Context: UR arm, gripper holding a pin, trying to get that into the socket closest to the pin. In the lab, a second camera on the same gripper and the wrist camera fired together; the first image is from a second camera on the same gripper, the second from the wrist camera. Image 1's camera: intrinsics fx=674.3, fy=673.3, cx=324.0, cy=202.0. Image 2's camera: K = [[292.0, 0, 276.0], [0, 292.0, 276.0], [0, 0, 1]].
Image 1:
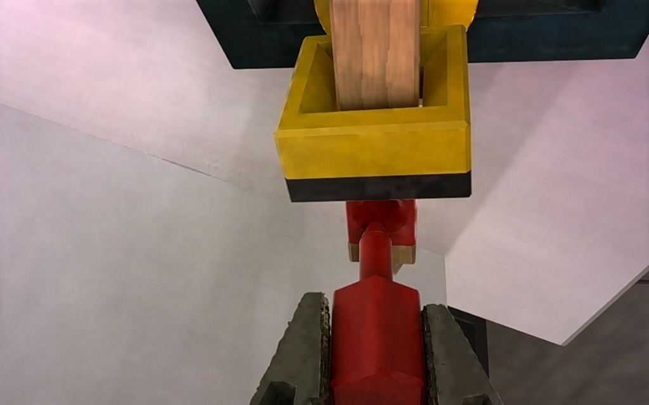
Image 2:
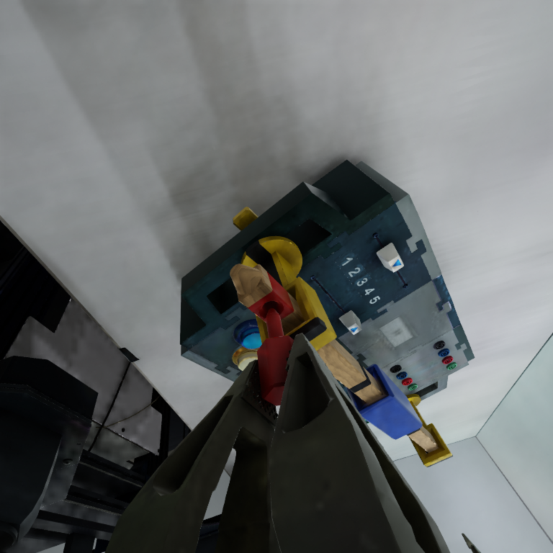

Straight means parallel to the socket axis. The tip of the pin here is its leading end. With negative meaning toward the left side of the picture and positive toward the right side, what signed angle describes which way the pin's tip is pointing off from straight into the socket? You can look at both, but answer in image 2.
+5°
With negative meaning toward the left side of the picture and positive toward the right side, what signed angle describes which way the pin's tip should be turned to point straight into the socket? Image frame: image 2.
-5°
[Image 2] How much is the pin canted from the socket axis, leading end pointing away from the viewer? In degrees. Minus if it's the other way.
-1
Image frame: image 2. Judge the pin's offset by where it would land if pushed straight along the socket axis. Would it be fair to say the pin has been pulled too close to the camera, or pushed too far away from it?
pulled
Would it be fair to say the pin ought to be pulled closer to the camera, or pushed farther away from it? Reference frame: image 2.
pushed
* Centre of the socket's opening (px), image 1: (380, 213)
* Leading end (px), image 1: (375, 226)
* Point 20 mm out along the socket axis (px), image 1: (373, 280)
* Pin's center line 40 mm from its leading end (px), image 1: (377, 381)
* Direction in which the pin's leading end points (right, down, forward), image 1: [0.05, -0.68, 0.73]
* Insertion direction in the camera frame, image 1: [0.13, -0.66, 0.74]
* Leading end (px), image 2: (271, 310)
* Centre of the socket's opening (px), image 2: (271, 309)
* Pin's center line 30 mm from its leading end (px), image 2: (280, 363)
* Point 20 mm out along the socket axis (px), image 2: (280, 341)
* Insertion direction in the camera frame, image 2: [-0.22, -0.62, 0.75]
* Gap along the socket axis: 2.2 mm
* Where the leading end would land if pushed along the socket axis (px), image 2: (270, 307)
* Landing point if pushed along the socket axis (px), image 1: (376, 219)
